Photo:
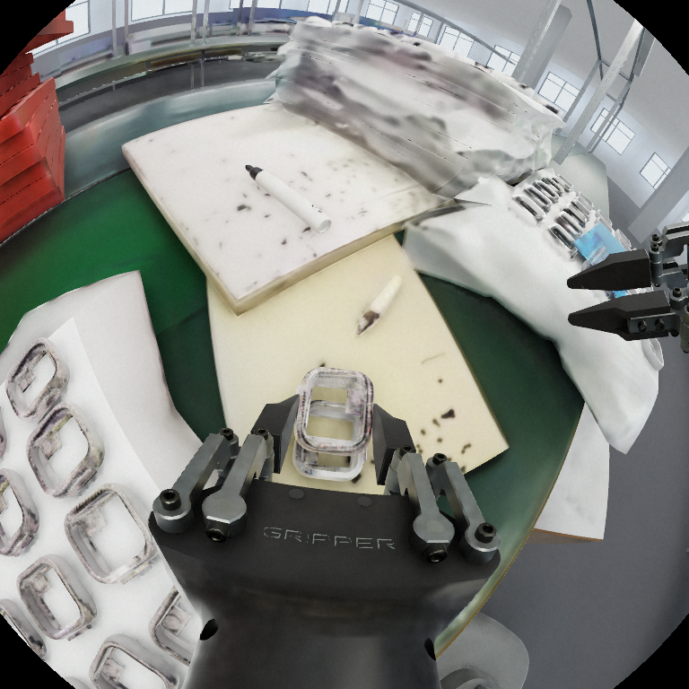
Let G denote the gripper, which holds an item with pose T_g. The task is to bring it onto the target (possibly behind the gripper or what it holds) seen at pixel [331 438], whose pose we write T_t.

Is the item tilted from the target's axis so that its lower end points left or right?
Right

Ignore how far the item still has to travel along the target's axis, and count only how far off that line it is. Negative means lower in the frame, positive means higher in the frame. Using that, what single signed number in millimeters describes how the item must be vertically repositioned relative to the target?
-13.0 mm

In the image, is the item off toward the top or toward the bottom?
Top

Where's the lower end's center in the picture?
(334, 413)

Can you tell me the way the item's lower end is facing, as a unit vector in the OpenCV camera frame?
[-0.09, 0.49, 0.87]

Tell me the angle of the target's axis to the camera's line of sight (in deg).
15 degrees

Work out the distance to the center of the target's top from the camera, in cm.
18.4 cm

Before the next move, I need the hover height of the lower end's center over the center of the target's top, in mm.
10.0 mm

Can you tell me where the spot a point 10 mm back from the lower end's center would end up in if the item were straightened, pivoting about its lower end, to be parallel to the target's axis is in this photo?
(337, 408)

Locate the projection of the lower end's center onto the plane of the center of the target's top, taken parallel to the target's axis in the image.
(331, 417)
